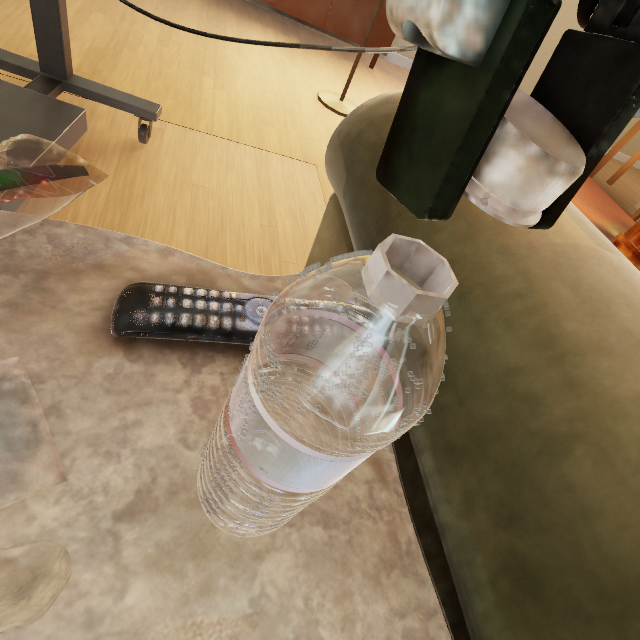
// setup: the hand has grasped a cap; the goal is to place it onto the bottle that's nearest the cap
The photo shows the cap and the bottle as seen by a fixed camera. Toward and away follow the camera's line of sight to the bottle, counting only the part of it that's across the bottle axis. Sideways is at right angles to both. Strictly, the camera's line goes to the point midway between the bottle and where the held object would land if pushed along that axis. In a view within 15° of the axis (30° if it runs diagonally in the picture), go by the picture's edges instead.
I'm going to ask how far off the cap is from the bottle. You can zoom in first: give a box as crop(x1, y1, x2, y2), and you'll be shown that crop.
crop(270, 0, 610, 340)
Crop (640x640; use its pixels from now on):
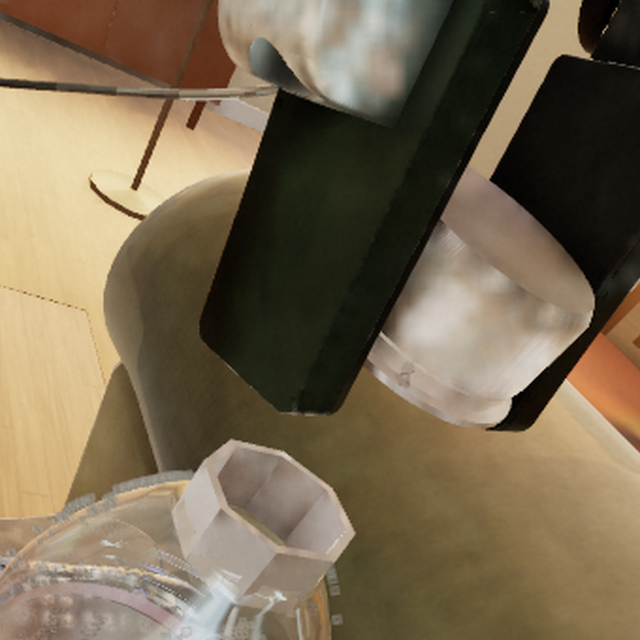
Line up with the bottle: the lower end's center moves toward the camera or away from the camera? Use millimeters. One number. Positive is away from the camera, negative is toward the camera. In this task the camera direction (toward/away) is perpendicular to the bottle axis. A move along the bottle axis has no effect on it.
-0.7
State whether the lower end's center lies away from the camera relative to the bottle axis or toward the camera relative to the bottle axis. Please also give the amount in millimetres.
away, 0.7 mm
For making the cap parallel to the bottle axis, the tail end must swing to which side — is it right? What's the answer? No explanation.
no
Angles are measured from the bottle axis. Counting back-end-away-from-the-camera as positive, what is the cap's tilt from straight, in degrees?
-4 degrees
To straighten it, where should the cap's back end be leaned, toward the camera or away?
It should be leaned away from the camera.
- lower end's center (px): (405, 333)
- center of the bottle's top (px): (280, 497)
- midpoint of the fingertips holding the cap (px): (365, 387)
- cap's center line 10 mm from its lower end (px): (473, 261)
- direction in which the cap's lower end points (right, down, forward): [-0.42, 0.51, 0.75]
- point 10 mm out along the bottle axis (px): (320, 445)
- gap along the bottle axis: 27.1 mm
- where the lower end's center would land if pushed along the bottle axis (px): (281, 495)
